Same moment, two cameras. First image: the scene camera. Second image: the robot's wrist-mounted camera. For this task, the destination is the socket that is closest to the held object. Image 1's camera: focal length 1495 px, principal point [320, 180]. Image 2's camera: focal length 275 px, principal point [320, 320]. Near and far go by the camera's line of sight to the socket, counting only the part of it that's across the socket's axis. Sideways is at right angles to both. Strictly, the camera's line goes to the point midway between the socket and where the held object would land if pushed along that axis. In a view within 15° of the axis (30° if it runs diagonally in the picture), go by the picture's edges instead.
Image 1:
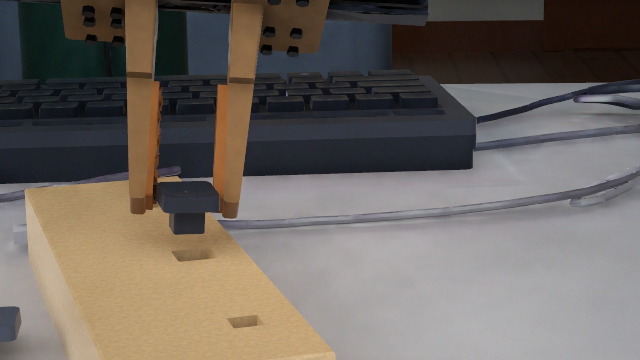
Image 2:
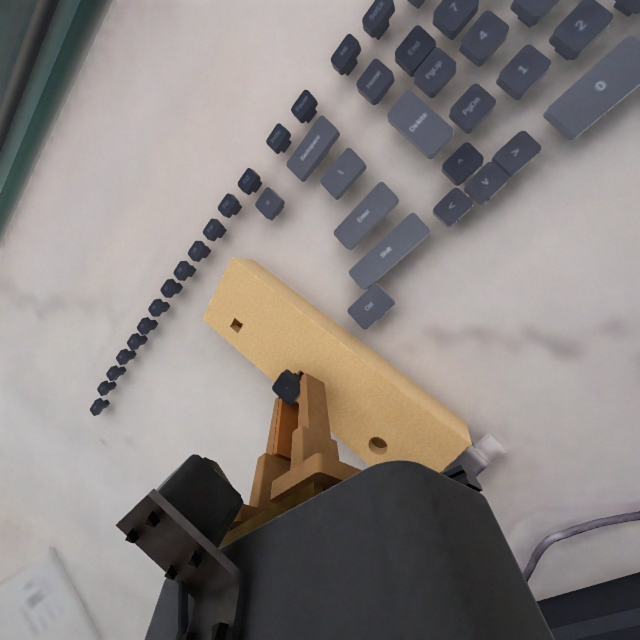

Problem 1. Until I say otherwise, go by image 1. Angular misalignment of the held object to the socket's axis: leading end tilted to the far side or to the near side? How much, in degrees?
far side, 2°
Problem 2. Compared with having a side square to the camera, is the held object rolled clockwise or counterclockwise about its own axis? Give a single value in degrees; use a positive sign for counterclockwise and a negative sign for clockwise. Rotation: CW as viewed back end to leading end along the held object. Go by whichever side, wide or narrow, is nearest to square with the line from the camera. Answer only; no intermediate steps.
12
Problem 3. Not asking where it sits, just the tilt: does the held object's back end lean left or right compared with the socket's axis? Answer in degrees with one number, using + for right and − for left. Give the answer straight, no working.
4
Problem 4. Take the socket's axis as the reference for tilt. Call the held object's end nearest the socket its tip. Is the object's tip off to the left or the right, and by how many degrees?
The left, 4°
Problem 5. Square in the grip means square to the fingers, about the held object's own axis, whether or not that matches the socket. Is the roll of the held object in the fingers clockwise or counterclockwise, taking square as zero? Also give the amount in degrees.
counterclockwise, 12°
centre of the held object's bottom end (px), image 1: [186, 229]
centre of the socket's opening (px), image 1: [194, 254]
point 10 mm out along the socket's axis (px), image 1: [192, 219]
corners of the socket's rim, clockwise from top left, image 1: [170, 251], [208, 247], [217, 258], [178, 262]
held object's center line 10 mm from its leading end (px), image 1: [187, 194]
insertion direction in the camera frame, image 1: [0.01, 0.97, 0.24]
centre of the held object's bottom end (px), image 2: [296, 381]
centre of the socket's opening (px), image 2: [301, 381]
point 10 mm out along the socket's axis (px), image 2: [294, 387]
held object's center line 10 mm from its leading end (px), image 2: [287, 388]
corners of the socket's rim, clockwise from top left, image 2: [299, 369], [312, 380], [304, 393], [291, 382]
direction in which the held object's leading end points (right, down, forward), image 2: [0.43, -0.15, 0.89]
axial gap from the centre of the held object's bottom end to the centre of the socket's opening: 7.8 mm
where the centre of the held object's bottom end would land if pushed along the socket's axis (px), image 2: [301, 377]
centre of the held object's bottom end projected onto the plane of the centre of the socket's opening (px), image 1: [187, 256]
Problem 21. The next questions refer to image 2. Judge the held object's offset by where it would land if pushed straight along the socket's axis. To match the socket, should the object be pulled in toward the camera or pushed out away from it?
Pushed out
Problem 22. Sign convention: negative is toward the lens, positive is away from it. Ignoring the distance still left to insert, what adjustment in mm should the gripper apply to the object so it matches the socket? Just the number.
1.7
